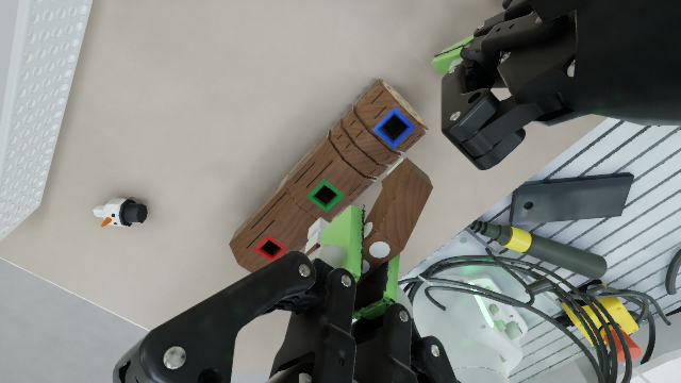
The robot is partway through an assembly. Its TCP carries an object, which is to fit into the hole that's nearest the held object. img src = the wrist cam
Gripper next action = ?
Shift the object 0.002 m toward the viewer. Then slide it straight in.
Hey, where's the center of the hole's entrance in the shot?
[325, 196]
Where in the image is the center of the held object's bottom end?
[321, 224]
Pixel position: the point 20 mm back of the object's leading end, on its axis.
[319, 243]
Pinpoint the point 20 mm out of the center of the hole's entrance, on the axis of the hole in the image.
[323, 210]
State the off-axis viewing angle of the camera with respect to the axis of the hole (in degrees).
30.9 degrees
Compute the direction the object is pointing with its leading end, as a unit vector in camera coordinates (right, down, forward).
[0.02, -0.49, 0.87]
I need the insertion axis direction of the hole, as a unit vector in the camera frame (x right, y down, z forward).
[0.03, -0.50, 0.87]
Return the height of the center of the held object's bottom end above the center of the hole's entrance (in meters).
0.034 m
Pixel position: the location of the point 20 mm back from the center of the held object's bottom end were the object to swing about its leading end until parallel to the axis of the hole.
[319, 243]
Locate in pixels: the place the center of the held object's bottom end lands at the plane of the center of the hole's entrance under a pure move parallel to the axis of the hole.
[325, 198]
